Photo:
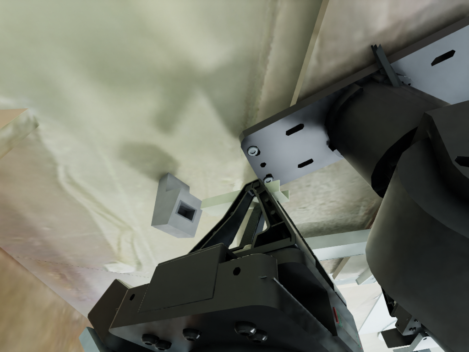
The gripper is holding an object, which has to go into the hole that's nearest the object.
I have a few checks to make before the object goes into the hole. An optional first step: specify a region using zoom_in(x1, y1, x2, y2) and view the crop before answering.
zoom_in(150, 150, 250, 250)
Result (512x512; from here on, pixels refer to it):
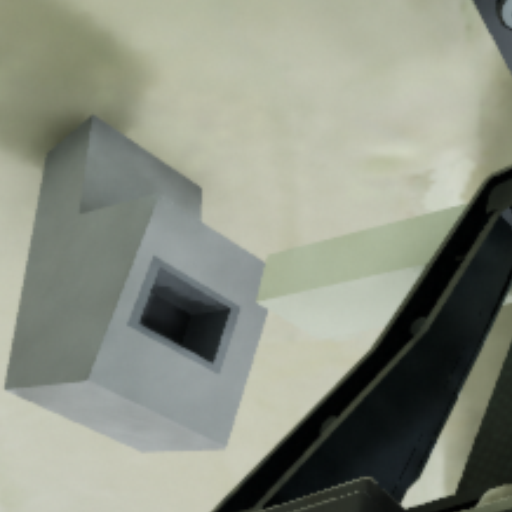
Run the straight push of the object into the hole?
No. Tilt the object's rear end 3° toward the bottom of the picture and 3° to the near side, pivoting on its leading end. Then slide it straight in.
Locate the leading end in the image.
(293, 297)
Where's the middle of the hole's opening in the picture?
(186, 315)
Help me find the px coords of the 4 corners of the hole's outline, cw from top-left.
(159, 266), (231, 308), (213, 363), (138, 323)
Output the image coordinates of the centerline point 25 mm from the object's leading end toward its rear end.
(404, 272)
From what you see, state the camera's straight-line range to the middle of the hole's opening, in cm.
21.6 cm
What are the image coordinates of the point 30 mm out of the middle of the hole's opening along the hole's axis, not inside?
(294, 299)
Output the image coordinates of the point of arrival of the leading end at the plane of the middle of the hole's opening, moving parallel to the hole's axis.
(187, 314)
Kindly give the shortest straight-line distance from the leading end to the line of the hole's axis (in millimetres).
0.4 mm
